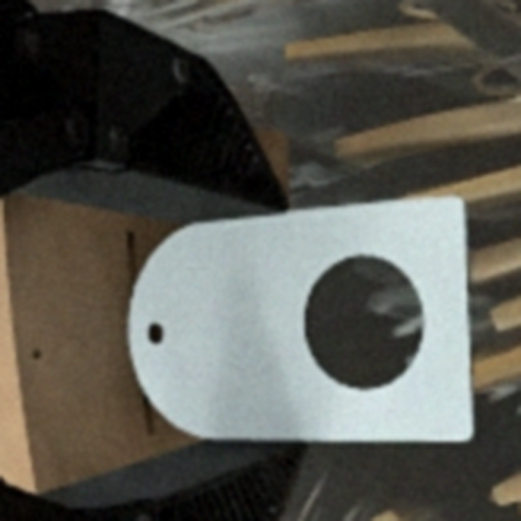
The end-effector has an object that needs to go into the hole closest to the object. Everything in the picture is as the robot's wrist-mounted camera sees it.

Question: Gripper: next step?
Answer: Tilt the object's rear end 5.1° closer to the camera, pivoting on its leading end. Twist it 3.8° counterclockwise, as seen from its rear end. Shift the object 0.45 cm farther from the camera. Then guide it straight in.
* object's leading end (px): (130, 335)
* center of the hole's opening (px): (139, 334)
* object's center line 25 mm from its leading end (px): (210, 330)
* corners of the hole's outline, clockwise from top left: (126, 232), (133, 231), (154, 435), (148, 437)
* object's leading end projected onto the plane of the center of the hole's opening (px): (126, 335)
